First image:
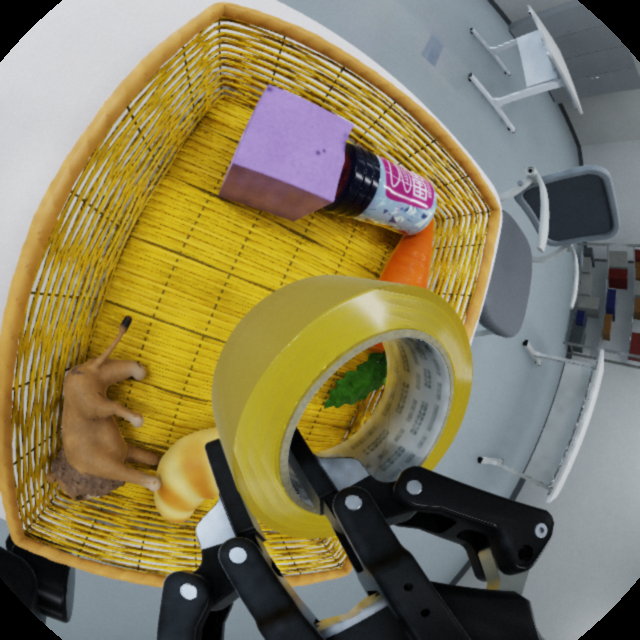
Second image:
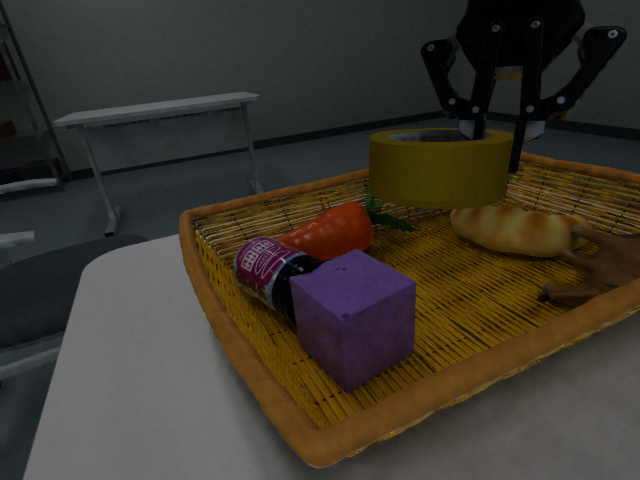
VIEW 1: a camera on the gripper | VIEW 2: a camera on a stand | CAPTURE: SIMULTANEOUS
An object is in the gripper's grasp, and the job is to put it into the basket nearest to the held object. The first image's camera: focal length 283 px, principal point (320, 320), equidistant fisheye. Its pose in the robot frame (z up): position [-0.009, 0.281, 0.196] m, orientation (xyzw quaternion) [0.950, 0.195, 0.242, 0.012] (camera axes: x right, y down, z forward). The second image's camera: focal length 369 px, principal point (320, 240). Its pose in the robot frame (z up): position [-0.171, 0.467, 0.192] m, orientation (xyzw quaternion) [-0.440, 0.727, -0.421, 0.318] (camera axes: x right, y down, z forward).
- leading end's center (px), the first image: (326, 389)
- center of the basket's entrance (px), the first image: (294, 357)
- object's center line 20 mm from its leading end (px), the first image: (348, 407)
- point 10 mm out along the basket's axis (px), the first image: (302, 362)
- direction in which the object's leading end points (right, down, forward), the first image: [-0.46, -0.20, 0.86]
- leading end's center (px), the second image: (434, 189)
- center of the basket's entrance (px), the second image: (438, 210)
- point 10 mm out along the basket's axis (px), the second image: (439, 198)
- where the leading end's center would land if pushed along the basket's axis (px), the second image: (433, 201)
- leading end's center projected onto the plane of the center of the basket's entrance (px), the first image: (316, 382)

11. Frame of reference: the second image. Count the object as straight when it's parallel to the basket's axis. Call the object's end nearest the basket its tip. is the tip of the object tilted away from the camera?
no

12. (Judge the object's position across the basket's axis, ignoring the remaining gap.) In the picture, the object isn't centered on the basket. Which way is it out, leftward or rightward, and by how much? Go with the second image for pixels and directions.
Leftward, 4.7 mm

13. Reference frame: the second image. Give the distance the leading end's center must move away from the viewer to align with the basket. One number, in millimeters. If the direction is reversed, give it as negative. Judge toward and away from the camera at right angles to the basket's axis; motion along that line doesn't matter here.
-18.7

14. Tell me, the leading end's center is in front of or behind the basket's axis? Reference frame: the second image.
behind

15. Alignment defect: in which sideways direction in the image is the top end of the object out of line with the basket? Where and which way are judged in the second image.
Right
